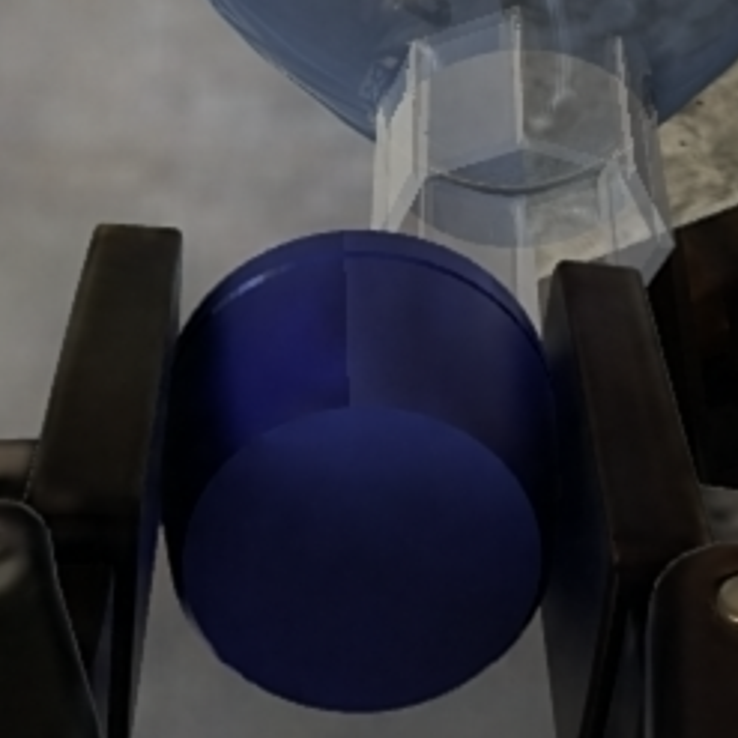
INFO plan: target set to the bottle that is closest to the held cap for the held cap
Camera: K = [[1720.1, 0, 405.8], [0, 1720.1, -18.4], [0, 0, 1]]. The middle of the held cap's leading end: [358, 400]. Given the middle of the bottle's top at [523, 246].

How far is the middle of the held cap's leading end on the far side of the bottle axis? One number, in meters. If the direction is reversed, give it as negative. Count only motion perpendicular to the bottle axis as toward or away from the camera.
+0.0029
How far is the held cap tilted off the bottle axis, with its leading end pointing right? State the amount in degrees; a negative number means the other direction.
-3
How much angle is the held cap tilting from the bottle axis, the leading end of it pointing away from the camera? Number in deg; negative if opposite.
+21
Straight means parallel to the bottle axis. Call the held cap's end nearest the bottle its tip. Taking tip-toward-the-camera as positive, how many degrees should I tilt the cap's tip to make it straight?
21 degrees
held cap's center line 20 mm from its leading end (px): [361, 551]
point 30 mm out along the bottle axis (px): [537, 549]
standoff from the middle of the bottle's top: 0.0145 m
